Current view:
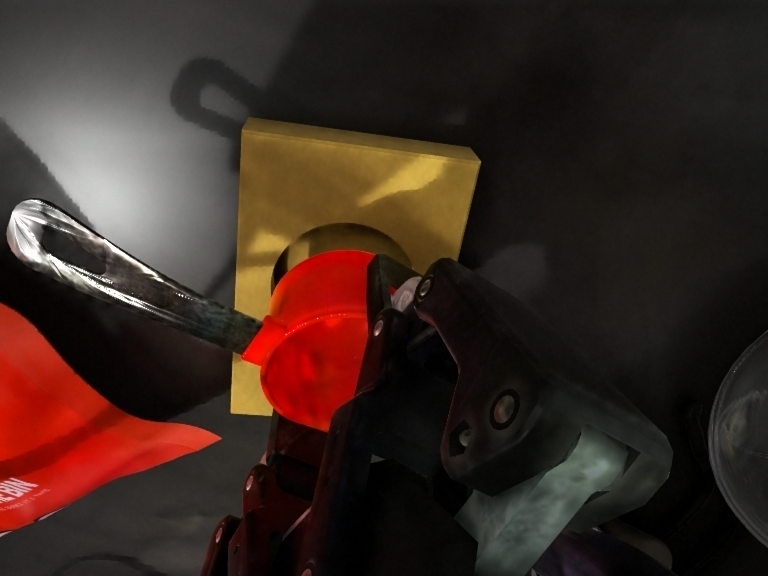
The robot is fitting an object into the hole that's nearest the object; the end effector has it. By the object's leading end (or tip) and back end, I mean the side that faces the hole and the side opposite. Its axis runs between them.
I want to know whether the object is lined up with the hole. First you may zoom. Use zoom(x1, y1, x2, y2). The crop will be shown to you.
zoom(170, 120, 480, 430)
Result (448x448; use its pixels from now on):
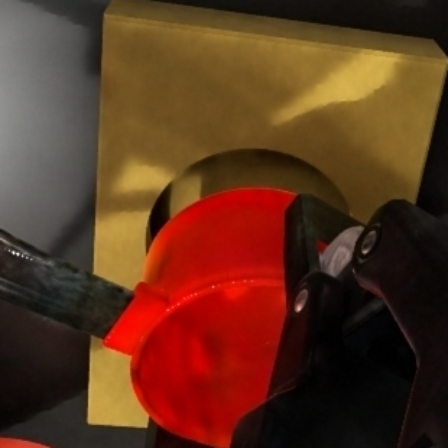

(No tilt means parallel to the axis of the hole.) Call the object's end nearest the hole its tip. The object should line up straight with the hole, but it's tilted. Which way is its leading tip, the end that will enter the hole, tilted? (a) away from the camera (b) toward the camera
b

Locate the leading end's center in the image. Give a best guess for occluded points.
(253, 269)

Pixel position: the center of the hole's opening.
(251, 245)

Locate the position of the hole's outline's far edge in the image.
(255, 332)

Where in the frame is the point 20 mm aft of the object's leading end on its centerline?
(256, 327)

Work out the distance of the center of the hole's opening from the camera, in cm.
21.0 cm

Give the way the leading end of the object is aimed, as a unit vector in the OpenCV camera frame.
[-0.09, -0.62, 0.78]

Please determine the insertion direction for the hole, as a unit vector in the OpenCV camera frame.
[-0.08, -0.48, 0.87]

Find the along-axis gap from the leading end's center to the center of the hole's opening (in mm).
11

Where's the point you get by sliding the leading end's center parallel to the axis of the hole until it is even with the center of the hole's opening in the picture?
(252, 246)

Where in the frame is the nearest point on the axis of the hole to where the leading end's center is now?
(252, 268)
